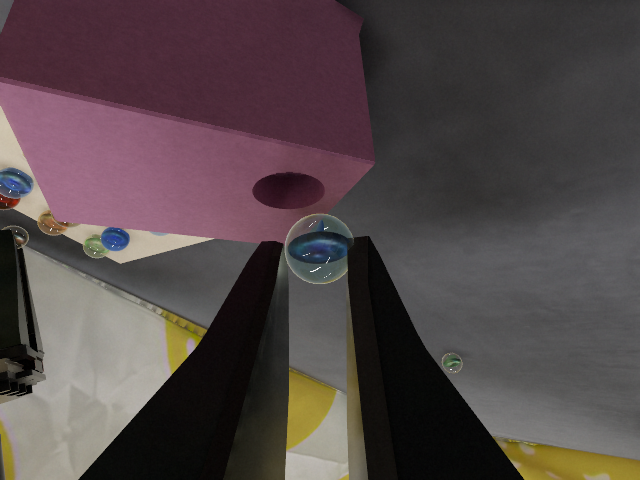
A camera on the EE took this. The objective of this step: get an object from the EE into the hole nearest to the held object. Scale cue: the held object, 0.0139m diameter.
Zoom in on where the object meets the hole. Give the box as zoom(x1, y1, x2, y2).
zoom(200, 140, 380, 320)
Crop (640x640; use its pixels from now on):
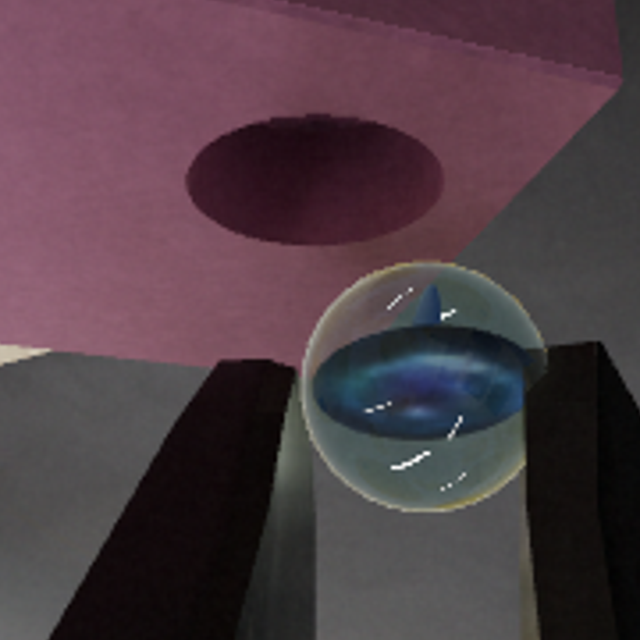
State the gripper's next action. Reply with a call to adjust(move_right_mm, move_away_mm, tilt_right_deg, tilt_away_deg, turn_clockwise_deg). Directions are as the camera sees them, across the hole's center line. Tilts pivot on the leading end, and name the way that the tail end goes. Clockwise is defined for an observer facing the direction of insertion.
adjust(-5.7, -4.2, 0, 9, 0)
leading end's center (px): (419, 284)
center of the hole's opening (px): (316, 186)
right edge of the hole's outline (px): (444, 182)
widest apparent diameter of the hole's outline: 258 px
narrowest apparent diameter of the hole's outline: 130 px
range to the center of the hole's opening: 7.5 cm
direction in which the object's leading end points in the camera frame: [-0.06, -0.85, 0.53]
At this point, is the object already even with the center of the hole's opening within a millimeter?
no
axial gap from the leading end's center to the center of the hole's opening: 4 mm
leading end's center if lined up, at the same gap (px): (318, 255)
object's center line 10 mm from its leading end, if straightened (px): (428, 446)
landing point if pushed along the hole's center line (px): (416, 218)
